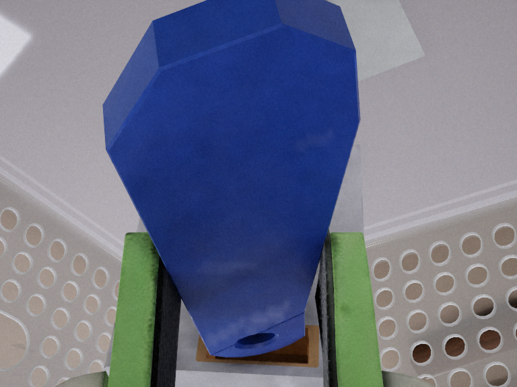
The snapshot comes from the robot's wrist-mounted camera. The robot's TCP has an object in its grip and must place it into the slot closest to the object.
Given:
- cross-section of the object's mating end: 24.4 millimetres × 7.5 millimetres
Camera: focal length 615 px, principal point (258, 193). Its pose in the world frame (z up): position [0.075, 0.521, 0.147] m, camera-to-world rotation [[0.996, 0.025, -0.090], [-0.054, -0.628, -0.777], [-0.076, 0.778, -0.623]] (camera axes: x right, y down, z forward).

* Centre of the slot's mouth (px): (258, 343)
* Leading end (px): (255, 341)
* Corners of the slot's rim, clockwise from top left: (210, 323), (309, 328), (308, 363), (205, 358)
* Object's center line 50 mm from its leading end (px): (247, 262)
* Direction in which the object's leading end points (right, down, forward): [0.03, 0.51, 0.86]
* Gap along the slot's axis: 3 mm
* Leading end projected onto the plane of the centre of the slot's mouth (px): (256, 345)
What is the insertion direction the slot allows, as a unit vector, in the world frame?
[-0.01, -1.00, 0.00]
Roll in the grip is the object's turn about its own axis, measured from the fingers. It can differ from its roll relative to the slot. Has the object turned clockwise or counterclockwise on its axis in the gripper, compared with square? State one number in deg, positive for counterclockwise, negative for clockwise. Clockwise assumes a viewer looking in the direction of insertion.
10
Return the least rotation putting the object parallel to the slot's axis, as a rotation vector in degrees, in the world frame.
[-8, 0, 1]
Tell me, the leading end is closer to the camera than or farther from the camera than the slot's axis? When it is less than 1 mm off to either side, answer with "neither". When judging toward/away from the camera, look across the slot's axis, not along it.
neither
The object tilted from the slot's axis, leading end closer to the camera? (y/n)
No
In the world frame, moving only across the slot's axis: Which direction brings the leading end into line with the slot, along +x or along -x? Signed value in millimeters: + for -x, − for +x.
0
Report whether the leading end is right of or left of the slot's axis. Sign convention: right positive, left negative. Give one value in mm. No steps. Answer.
-1
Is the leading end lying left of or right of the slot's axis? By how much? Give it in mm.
Left, 1 mm
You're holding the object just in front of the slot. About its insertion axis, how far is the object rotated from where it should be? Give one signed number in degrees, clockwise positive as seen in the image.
-14°
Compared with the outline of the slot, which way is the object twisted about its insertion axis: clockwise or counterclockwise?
It's twisted counterclockwise.
